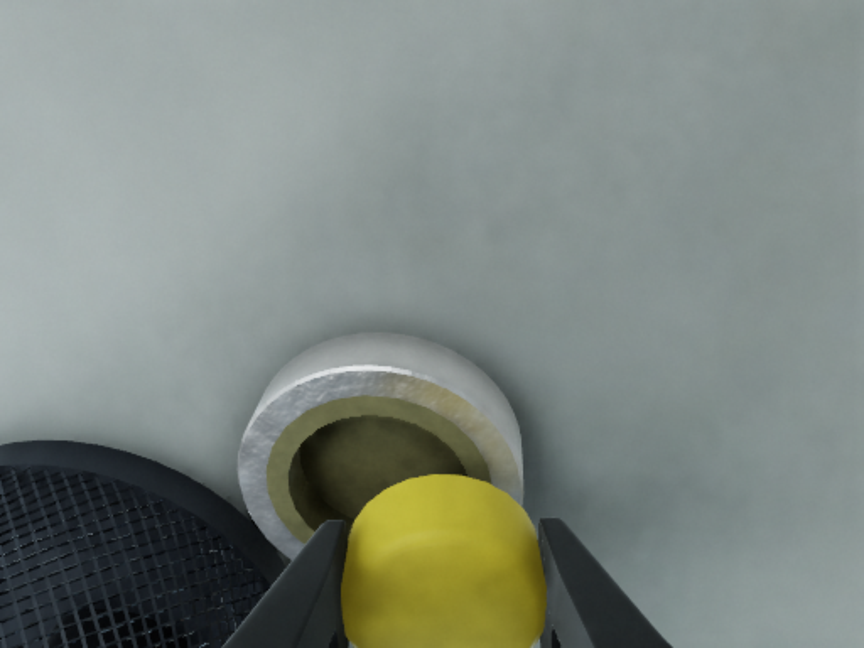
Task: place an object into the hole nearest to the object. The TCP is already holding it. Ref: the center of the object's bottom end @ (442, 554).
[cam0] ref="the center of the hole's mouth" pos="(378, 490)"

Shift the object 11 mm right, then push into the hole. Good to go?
Not yet. That move goes the wrong way. Swing the object's back end 3° left and 5° farther from the camera, pivoting on its leading end. Move the object 11 mm left. Then push it straight in.

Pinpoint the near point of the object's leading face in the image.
(455, 474)

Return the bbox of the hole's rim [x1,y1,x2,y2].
[288, 415, 470, 558]

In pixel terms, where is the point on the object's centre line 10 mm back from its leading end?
(443, 604)

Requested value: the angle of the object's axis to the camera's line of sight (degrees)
41°

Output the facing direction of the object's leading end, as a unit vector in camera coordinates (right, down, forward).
[0.00, -0.39, 0.92]

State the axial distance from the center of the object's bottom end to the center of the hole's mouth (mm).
11 mm

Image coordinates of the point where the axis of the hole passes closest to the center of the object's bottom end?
(368, 541)

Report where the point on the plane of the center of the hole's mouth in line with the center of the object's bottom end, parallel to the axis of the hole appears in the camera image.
(447, 502)
